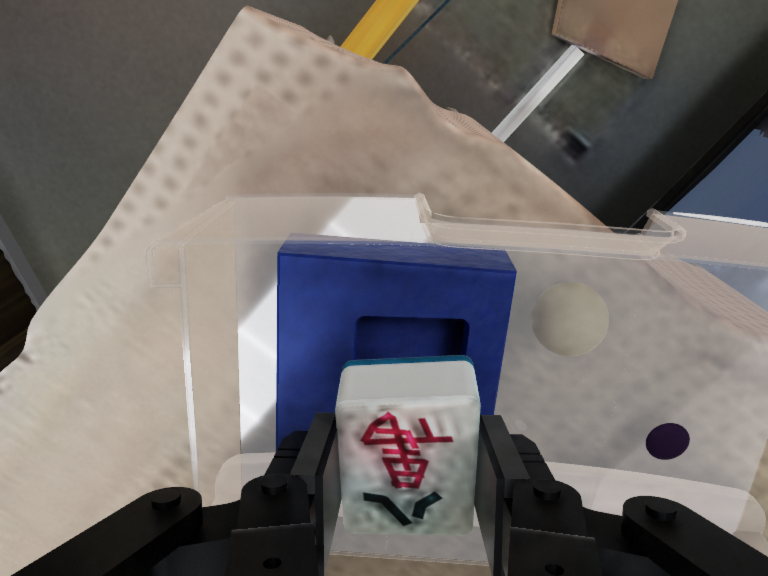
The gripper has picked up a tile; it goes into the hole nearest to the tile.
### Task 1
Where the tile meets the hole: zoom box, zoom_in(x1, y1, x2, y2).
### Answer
zoom_in(220, 236, 560, 576)
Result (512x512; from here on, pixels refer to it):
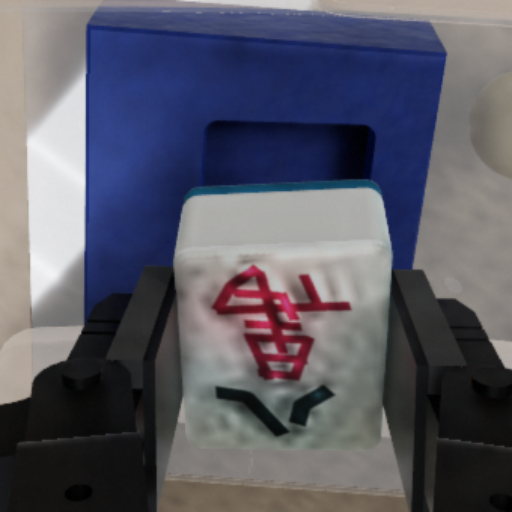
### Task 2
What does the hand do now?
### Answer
Swing the tile's tail end 6 deg to the near side, pivoting on its leading end. Turn it 5 deg clockwise, as seen from its tail end. Move the tile 2 mm to the far side. Then push it straight in.
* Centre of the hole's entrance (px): (281, 218)
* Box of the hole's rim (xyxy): [193, 113, 377, 315]
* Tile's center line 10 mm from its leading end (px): (282, 318)
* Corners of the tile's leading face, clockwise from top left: (182, 177), (381, 176), (371, 372), (195, 371)
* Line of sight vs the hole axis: 30 deg
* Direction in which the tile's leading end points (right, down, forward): [0.03, -0.45, 0.89]
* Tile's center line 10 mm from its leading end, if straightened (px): (282, 313)
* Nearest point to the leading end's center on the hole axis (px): (282, 290)
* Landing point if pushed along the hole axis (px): (281, 209)
